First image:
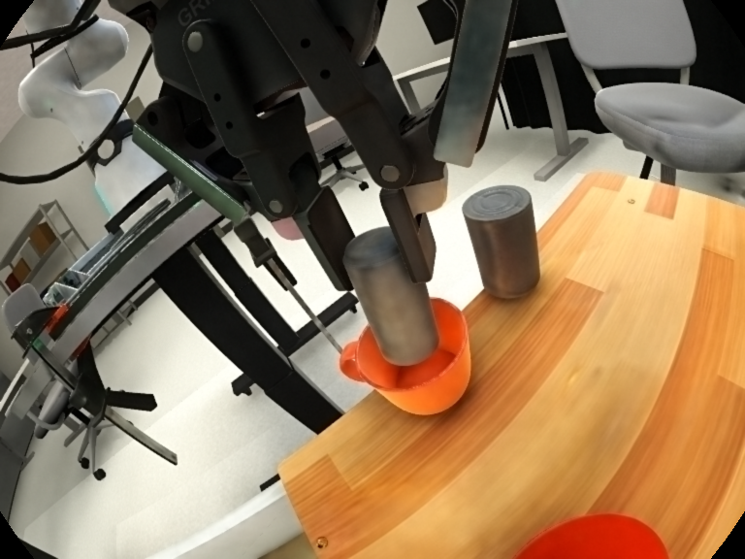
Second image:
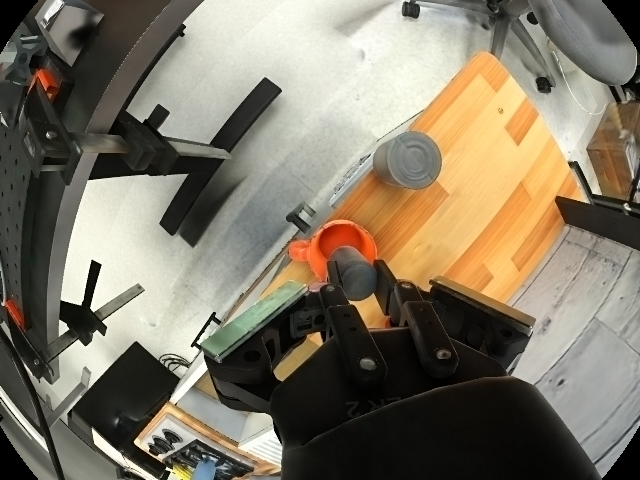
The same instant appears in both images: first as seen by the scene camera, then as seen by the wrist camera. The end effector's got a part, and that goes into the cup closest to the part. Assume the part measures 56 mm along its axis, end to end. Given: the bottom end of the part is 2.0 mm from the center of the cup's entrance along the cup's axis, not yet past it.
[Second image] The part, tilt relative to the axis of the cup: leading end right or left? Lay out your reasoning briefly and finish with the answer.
Leading end at [345, 262]
50 mm back along its center line: [357, 280]
If it were straight, that would be at [350, 288]
The difference has a component of 7.6 px right
At about 1.55 px/mm, that's 7.6 / 1.55 = 4.9 mm
Its rear end leans asin(4.9 / 50) = 6° that way, so its leading end points left
So: left
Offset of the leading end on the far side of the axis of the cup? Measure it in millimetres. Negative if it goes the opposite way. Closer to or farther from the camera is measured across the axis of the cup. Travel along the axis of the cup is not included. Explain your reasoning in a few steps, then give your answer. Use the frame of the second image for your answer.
The second image: leading end at [345, 262], cup at [342, 256]
The first image: leading end at [410, 343], cup at [408, 338]
Let g be the gap along the axis, d the offset away from the second image's camera, and s the offset to the right in the second image
s ≈ 1.6 mm
In the second image it looks 5.4 mm out along the axis: 0.32 g + 0.95 d - 0.01 s = 5.4
In the first image it looks -2.5 mm out along the axis: 0.69 g - 0.68 d - 0.25 s = -2.5
Solving: g = 1.9 mm, d = 5.0 mm
So: 5.0
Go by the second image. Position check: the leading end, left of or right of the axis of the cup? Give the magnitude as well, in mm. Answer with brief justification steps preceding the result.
Leading end at [345, 262], cup at [342, 256]
Gap along the axis ≈ 2.0 mm
Pushed straight in, it lands at [345, 261]
Its miss has a component of 1.9 px right
Scale that way ≈ 1.2 px/mm
Offset = 1.9 / 1.2 = 1.6 mm
So: right, 1.6 mm
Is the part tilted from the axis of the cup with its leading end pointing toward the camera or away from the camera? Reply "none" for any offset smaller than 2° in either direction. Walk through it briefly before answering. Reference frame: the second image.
If it were straight, the part would be seen about 20° from end-on
It's seen about 16° from end-on
Its rear end leans 20 - 16 = 4° toward the camera, so its leading end points away from the camera
So: away
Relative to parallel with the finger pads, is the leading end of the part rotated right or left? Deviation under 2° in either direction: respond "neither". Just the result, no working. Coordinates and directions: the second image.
neither
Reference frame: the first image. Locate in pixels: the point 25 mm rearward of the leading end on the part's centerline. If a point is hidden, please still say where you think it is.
[396, 302]
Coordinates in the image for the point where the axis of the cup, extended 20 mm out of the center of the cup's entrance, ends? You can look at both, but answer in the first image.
[393, 311]
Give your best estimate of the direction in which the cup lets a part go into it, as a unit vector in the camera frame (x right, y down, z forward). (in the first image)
[0.41, 0.73, 0.55]
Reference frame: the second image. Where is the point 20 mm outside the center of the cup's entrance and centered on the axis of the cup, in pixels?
[343, 264]
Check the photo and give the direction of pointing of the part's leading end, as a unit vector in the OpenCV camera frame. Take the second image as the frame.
[-0.05, -0.16, 0.99]
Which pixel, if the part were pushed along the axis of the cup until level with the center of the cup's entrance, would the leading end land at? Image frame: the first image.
[411, 346]
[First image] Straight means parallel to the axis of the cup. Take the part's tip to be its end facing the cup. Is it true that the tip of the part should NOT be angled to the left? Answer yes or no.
yes
